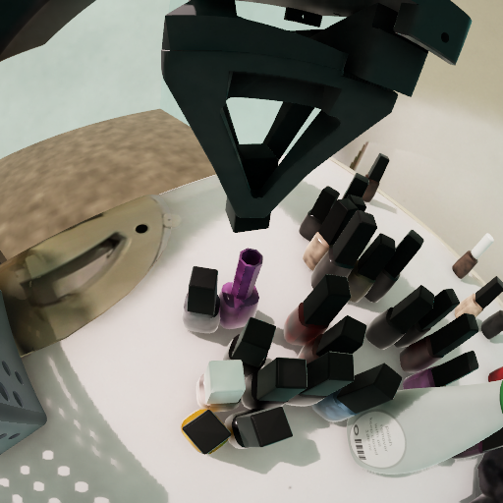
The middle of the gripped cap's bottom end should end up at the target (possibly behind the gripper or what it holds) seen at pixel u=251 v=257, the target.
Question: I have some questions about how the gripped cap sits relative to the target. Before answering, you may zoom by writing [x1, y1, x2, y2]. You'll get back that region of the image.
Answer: [180, 110, 350, 280]
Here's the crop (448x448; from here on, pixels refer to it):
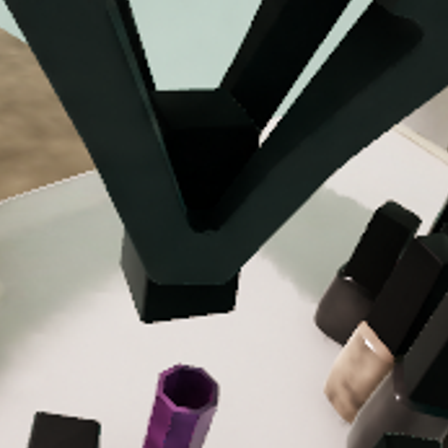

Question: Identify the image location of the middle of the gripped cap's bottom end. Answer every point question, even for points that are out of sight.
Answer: [176, 284]

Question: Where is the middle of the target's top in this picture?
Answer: [188, 388]

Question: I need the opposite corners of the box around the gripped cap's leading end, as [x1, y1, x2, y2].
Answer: [118, 249, 237, 325]

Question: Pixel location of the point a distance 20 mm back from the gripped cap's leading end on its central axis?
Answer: [186, 204]

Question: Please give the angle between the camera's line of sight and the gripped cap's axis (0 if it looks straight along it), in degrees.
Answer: 48

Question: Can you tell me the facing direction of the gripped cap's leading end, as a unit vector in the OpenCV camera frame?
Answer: [-0.11, 0.64, 0.76]

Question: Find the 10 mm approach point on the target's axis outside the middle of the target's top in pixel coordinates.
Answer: [197, 359]

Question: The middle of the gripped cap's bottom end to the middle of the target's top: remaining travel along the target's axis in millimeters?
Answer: 24.8 mm

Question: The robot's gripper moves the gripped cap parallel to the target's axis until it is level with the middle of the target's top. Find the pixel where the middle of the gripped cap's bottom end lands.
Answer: [157, 365]

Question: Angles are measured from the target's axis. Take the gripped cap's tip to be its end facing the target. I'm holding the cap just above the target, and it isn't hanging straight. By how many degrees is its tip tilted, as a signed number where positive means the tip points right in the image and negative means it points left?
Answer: 4°

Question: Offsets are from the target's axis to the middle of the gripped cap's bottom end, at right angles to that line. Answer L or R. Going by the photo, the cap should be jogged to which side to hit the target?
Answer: R

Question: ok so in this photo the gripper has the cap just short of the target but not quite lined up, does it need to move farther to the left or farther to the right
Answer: farther to the right

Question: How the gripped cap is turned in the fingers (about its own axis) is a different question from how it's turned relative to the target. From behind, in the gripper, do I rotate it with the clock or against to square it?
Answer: with

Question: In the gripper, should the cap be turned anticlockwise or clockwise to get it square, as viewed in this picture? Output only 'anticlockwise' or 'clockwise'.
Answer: clockwise

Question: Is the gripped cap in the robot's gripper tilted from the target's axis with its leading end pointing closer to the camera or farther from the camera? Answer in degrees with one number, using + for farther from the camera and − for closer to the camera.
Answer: 2

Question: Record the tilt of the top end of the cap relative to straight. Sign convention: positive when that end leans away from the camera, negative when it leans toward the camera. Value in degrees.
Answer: -2°

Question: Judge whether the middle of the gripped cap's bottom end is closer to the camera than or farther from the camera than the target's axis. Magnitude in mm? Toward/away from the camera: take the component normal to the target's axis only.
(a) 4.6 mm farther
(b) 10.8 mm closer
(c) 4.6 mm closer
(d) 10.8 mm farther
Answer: a
